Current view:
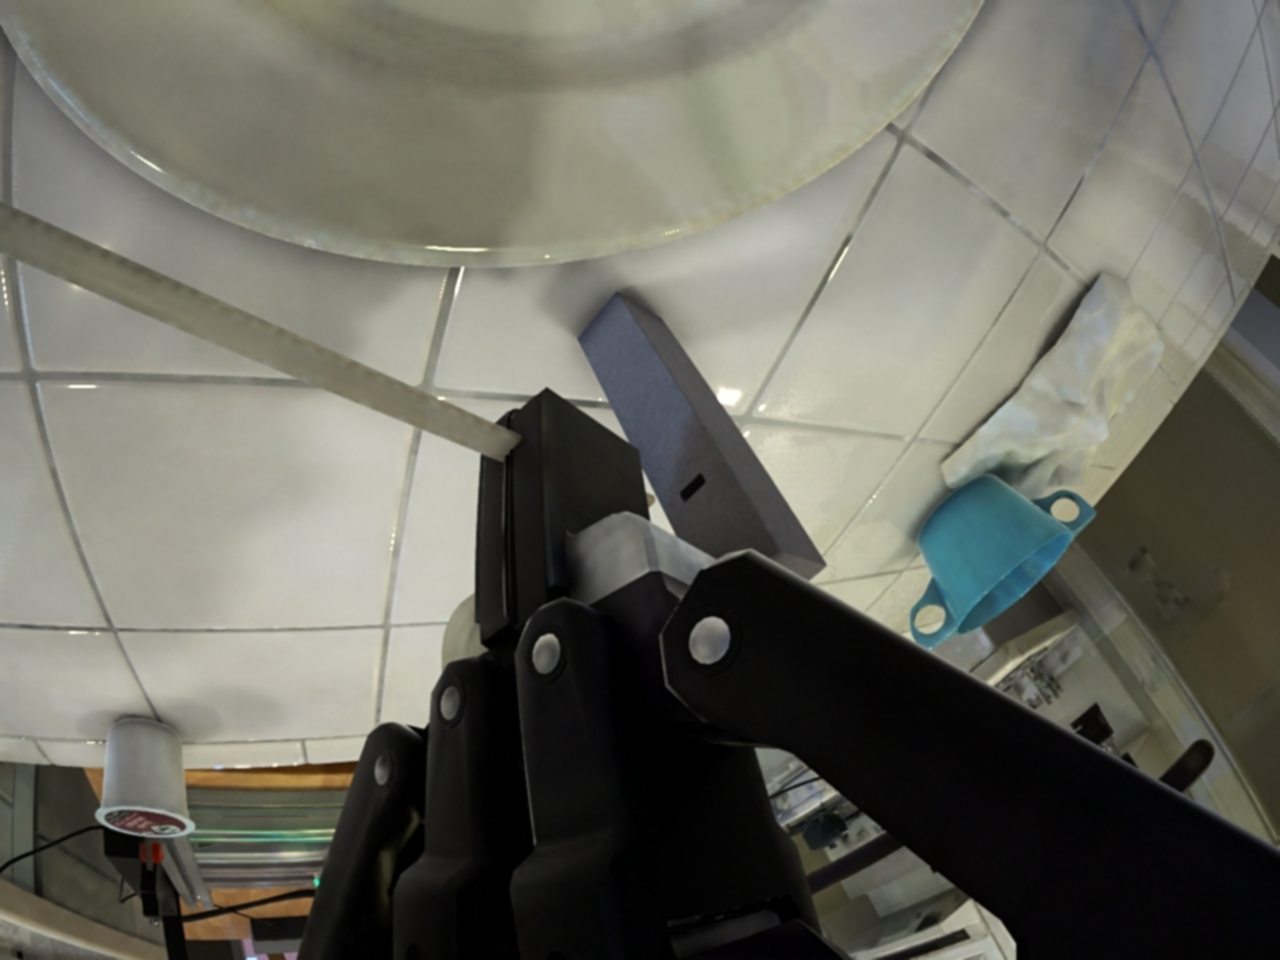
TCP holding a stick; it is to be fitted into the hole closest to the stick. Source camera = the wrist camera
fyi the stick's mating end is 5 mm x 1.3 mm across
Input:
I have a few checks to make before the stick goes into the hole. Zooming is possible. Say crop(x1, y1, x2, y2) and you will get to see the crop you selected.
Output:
crop(580, 430, 750, 600)
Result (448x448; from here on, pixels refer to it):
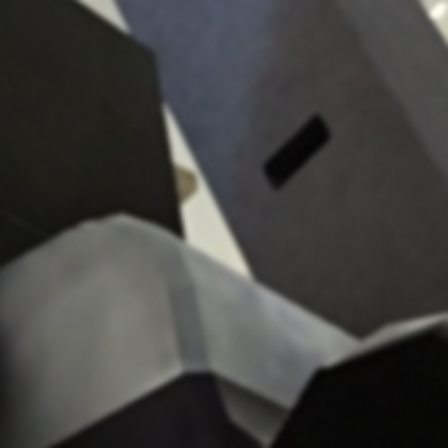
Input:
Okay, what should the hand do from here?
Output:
Tilt the stick's back end 3.3° down in the image and 5.4° farther from the camera, pivoting on its leading end. Move the stick 6.1 mm up in the image and 2.3 mm farther from the camera. Then push it straight in.
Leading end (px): x=176, y=200
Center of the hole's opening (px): x=296, y=152
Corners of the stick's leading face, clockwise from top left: x=148, y=216, x=197, y=171, x=204, y=184, x=155, y=229
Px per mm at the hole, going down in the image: 13.3
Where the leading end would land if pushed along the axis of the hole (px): x=291, y=236
